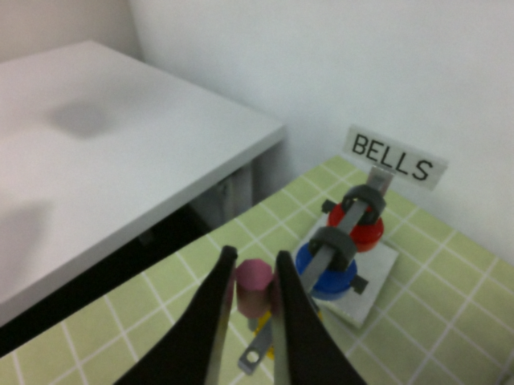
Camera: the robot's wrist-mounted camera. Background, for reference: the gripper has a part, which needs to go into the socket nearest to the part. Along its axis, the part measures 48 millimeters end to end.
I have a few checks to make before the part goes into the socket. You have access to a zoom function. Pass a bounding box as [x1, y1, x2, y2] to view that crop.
[220, 285, 320, 385]
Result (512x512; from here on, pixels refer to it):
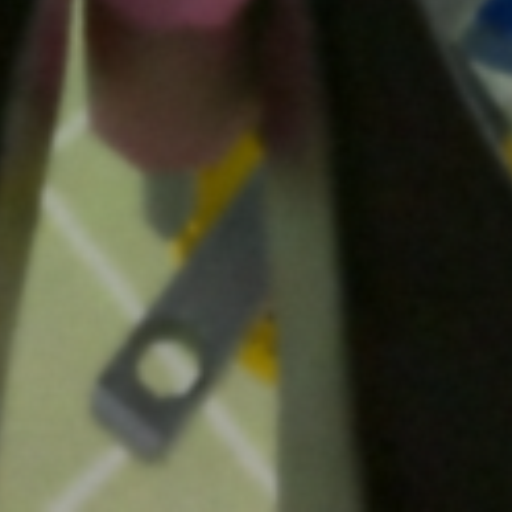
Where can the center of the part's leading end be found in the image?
[168, 232]
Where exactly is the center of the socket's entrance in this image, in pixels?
[169, 358]
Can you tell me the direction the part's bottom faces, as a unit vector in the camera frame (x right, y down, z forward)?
[-0.02, 0.77, 0.63]
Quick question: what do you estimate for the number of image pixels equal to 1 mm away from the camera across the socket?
11.1
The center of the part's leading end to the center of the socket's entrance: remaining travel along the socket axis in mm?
Unclear from nearly end-on: about 0 to 12 mm. A look from the side would settle it.
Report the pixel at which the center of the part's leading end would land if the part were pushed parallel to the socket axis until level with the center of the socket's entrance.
[167, 262]
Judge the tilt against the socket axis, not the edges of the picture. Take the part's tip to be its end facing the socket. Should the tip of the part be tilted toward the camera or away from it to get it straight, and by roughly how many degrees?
Away from the camera, 7°
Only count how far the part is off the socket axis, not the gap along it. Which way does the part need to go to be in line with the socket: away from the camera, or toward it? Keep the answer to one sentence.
It needs to go toward the camera.
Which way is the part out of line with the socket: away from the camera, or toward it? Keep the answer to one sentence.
It is out of line away from the camera.
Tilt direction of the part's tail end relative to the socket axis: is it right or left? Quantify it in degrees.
0°
